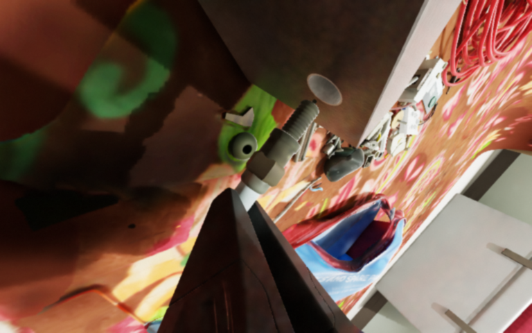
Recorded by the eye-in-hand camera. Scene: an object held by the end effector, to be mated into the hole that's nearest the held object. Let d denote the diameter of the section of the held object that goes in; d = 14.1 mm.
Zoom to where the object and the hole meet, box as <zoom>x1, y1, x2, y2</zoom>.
<zoom>250, 20, 430, 200</zoom>
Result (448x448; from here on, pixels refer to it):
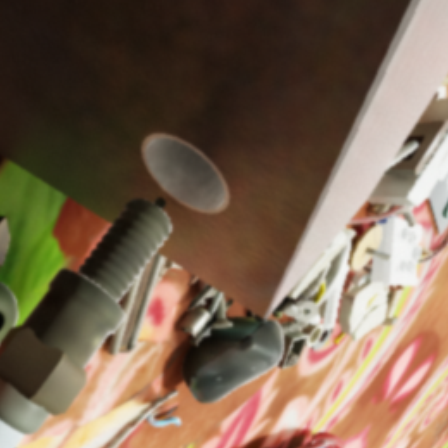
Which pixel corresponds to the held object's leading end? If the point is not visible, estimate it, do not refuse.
(162, 200)
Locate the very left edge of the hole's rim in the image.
(146, 144)
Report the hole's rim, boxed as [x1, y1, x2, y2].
[145, 137, 225, 210]
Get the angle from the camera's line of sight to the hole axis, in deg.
64.1°
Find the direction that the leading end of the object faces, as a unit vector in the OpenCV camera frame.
[0.59, -0.81, 0.01]
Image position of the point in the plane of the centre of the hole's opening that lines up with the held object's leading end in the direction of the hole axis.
(172, 187)
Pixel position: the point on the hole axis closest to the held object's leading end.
(172, 189)
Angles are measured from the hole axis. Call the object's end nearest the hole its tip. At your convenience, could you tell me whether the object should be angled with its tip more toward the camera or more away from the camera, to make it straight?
Toward
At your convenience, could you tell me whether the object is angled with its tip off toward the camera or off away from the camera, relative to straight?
Away
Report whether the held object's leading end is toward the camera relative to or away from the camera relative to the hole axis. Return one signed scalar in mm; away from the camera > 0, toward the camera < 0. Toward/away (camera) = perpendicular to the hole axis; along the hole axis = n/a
5.5
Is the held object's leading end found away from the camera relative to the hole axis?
Yes
